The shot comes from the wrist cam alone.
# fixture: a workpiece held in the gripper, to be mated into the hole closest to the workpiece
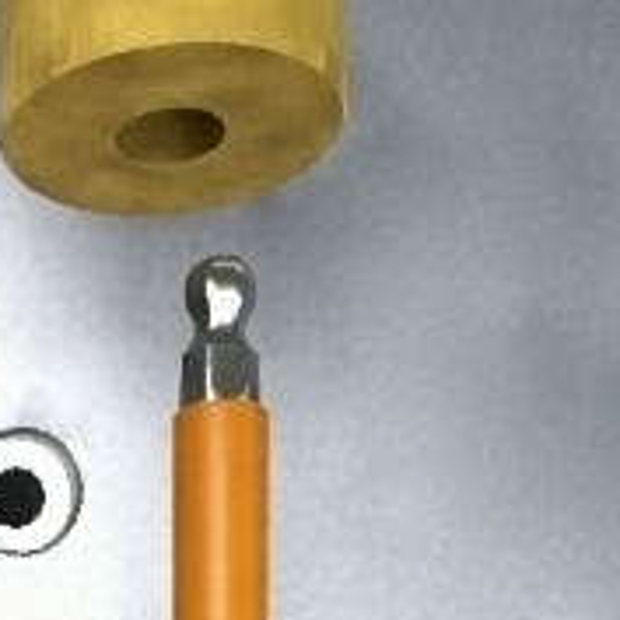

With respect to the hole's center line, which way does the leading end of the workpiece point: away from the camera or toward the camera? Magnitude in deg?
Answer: toward, 4°
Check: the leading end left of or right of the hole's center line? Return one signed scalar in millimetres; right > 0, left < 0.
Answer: 3.8
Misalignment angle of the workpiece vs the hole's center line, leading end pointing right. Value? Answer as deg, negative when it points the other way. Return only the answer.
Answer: 1
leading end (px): [220, 262]
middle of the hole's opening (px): [170, 136]
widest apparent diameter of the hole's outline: 110 px
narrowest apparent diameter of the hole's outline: 55 px
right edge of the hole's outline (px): [225, 130]
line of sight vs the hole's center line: 63°
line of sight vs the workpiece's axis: 70°
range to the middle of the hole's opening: 18.9 cm
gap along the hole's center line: 10.6 mm
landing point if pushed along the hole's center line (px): [218, 131]
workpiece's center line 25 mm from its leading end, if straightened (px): [226, 573]
